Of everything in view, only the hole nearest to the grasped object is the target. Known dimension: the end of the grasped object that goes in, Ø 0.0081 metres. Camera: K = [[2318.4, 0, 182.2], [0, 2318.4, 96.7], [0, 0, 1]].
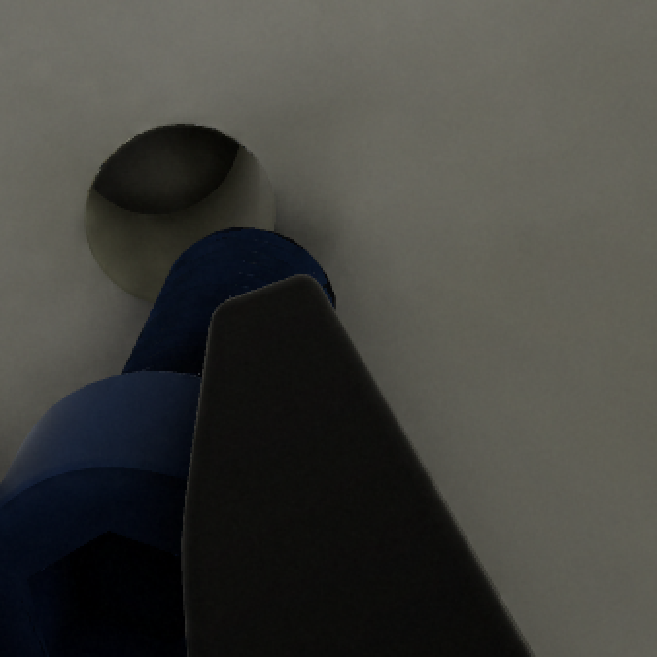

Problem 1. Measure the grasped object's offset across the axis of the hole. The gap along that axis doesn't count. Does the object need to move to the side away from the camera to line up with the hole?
No
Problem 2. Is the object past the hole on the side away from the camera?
Yes
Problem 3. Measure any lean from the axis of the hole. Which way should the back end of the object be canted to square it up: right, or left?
It should be canted right.
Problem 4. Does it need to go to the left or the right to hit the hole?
left
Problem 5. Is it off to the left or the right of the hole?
right
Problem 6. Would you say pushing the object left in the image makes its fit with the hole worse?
No
